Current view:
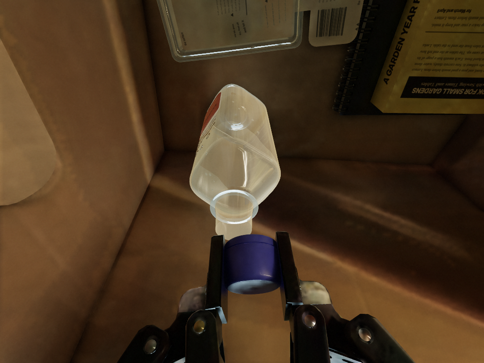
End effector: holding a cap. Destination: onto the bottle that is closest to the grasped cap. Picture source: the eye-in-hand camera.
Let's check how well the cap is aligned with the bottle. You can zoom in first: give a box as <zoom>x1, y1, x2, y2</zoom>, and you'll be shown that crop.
<zoom>180, 160, 320, 300</zoom>
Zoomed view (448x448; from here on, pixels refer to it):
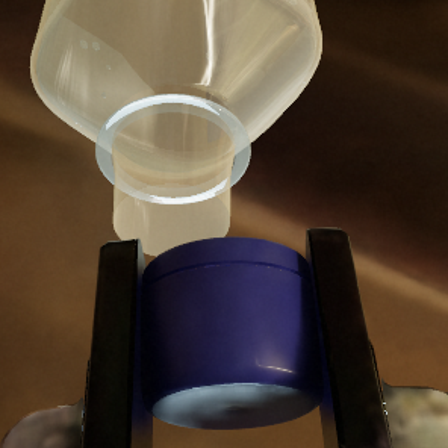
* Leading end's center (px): (226, 273)
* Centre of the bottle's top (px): (172, 222)
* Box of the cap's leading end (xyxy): [141, 234, 311, 306]
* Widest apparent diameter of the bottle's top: 117 px
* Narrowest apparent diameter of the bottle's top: 73 px
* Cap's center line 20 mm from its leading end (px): (233, 396)
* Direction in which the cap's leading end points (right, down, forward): [-0.03, -0.77, 0.64]
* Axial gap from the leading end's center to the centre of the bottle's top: 16.5 mm
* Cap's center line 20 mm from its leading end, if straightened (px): (231, 386)
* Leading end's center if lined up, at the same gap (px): (170, 297)
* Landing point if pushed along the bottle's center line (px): (222, 199)

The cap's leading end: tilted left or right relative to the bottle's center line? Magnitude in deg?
Left, 1°

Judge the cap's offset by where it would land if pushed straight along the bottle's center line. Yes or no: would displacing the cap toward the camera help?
No

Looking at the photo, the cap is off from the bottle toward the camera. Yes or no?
Yes

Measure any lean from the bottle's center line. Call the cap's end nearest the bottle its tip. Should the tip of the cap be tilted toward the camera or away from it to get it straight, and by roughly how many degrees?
Away from the camera, 10°

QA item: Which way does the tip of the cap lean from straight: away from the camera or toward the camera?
The tip leans 10° toward the camera.
